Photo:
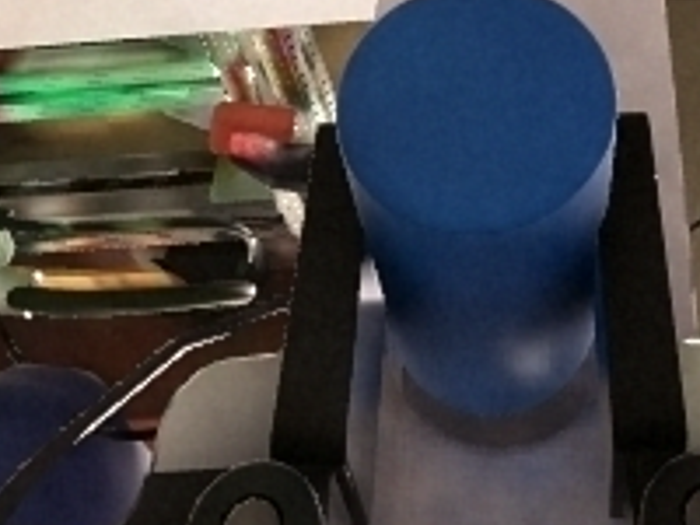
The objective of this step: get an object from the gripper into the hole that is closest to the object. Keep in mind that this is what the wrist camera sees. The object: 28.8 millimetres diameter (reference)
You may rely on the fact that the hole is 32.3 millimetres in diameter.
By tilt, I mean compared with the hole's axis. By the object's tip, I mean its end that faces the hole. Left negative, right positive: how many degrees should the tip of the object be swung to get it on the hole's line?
1.6°
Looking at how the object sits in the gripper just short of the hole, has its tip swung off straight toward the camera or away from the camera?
Its tip has swung 3.2° away from the camera.
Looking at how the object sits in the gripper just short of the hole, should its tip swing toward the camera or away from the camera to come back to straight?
Its tip should swing 3.2° toward the camera.
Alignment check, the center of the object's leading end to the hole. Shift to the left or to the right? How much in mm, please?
0.4 mm right
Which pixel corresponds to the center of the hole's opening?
(500, 326)
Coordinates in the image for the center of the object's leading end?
(493, 305)
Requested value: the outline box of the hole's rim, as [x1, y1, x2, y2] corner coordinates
[387, 219, 613, 450]
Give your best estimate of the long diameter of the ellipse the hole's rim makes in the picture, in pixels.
233
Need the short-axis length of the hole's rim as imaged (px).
224
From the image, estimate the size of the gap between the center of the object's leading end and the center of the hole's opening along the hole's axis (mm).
6.7
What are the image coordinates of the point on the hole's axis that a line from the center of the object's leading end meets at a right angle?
(497, 306)
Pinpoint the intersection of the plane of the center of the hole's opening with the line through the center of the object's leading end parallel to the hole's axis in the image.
(496, 325)
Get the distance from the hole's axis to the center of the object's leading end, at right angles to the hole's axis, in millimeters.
0.5
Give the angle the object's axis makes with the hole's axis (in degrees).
3.6
